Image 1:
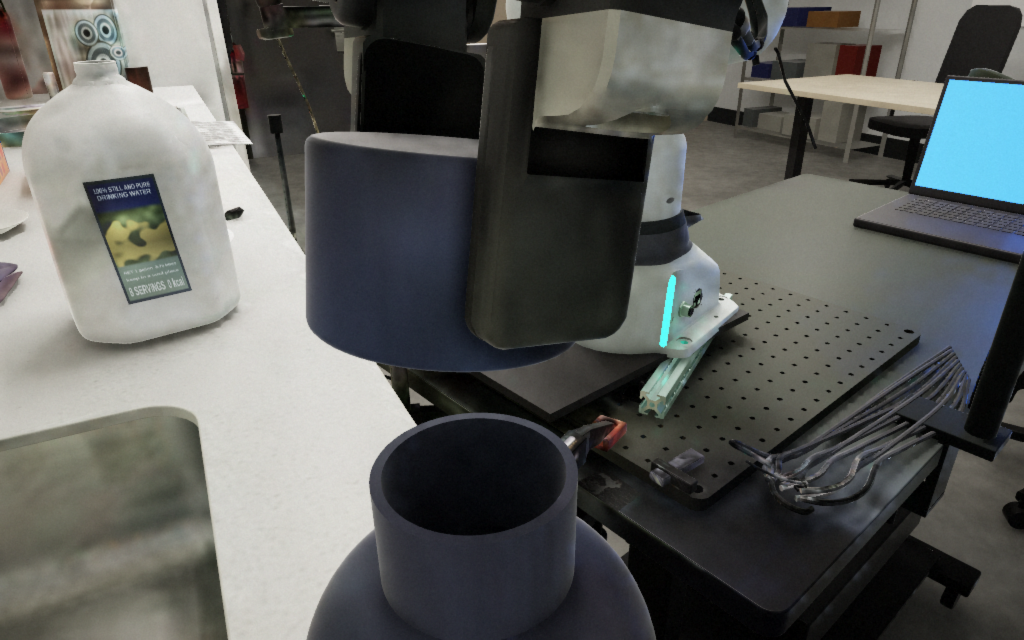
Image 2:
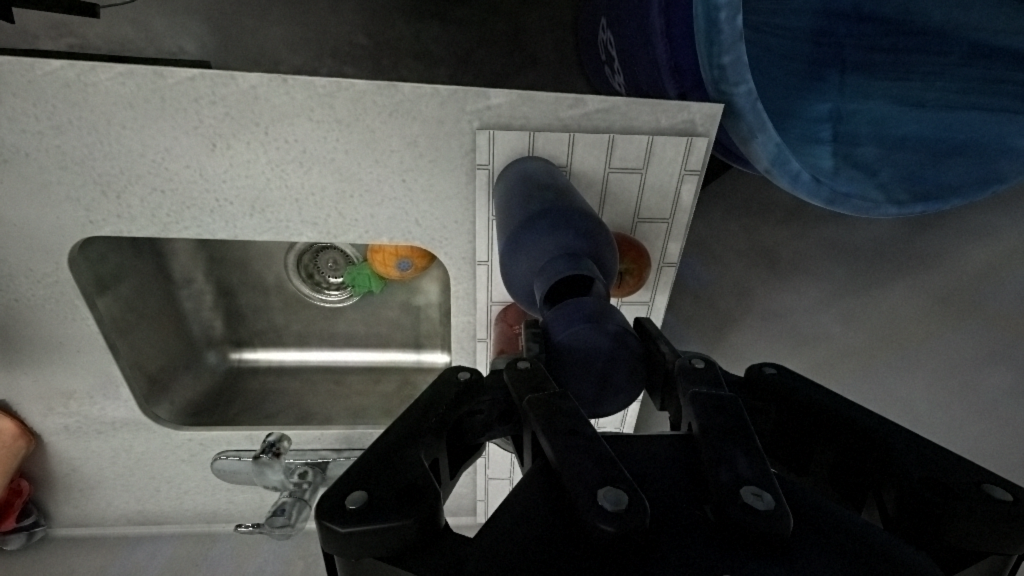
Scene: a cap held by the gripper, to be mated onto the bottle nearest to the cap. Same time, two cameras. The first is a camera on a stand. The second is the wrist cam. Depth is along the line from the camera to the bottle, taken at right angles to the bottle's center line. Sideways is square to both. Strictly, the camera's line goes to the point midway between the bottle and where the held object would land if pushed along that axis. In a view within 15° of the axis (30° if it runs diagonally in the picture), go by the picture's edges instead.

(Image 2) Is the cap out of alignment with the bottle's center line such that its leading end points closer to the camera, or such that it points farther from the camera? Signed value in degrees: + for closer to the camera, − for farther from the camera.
-9
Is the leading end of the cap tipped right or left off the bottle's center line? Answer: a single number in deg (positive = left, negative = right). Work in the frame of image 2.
0
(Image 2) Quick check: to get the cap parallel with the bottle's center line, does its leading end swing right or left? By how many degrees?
0°
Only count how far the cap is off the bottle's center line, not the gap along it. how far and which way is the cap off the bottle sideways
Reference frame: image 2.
3.1 mm left
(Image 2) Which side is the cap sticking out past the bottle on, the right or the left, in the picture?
left
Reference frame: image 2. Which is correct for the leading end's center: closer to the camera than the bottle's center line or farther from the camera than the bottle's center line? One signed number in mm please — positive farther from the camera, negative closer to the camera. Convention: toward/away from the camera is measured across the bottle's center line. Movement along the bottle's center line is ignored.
1.8
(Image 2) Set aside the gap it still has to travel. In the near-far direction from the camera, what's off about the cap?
It's too far from the camera.
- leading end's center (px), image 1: (445, 322)
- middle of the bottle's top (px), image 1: (474, 469)
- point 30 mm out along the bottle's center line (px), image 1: (467, 314)
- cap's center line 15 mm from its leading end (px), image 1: (451, 229)
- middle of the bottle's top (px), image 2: (574, 302)
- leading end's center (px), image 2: (582, 340)
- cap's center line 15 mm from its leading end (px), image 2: (588, 357)
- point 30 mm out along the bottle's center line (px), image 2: (588, 337)
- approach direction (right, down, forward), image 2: [-0.07, -0.47, 0.88]
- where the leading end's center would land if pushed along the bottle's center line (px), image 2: (570, 307)
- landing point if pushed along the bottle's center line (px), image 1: (454, 468)
